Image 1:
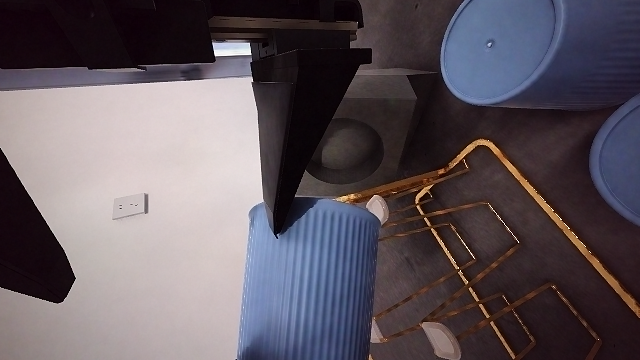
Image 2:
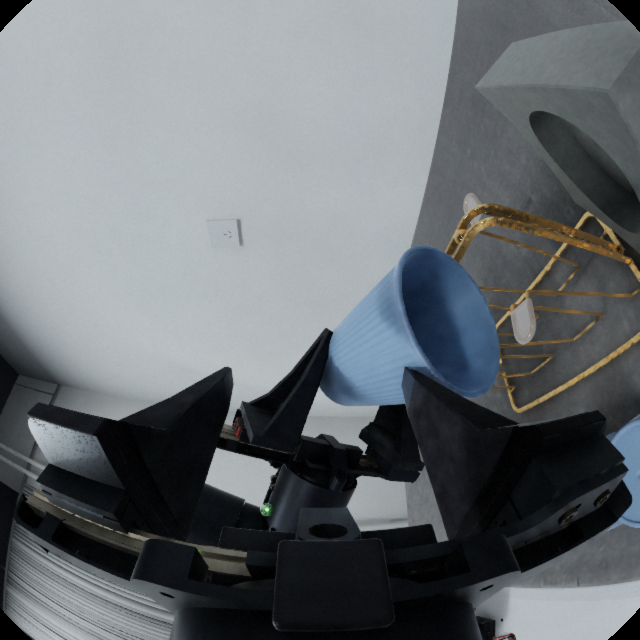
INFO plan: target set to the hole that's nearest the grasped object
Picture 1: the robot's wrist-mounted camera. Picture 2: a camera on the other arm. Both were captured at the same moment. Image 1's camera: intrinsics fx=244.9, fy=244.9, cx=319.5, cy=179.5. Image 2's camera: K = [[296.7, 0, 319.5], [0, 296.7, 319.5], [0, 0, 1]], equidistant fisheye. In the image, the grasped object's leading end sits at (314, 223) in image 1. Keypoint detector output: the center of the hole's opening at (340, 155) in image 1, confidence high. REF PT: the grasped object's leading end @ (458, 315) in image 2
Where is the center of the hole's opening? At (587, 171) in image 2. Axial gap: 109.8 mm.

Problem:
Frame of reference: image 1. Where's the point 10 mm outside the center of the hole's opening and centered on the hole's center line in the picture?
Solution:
(340, 161)
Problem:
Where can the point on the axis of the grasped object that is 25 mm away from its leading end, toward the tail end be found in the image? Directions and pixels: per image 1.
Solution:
(311, 263)
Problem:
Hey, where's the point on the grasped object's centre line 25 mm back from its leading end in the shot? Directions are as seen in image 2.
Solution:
(424, 332)
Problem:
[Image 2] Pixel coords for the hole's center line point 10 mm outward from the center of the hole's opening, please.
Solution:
(577, 183)
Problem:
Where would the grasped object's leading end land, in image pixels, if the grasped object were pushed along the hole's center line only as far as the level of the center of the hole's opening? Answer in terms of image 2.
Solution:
(608, 162)
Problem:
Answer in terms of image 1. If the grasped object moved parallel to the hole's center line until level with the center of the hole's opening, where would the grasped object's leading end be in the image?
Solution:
(322, 128)
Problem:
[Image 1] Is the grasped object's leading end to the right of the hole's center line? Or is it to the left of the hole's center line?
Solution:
Left
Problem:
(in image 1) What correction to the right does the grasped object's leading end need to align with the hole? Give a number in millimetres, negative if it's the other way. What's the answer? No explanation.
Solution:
19
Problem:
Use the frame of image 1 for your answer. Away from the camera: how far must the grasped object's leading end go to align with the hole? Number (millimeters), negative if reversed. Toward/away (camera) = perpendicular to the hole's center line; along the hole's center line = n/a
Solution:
33
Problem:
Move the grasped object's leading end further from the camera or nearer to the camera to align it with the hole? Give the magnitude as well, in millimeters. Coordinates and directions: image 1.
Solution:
Further, 33 mm
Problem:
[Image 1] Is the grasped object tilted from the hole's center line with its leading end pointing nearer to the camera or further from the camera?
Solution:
Nearer
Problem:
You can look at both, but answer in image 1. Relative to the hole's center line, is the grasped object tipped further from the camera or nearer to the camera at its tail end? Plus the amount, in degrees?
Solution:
Further, 16 degrees
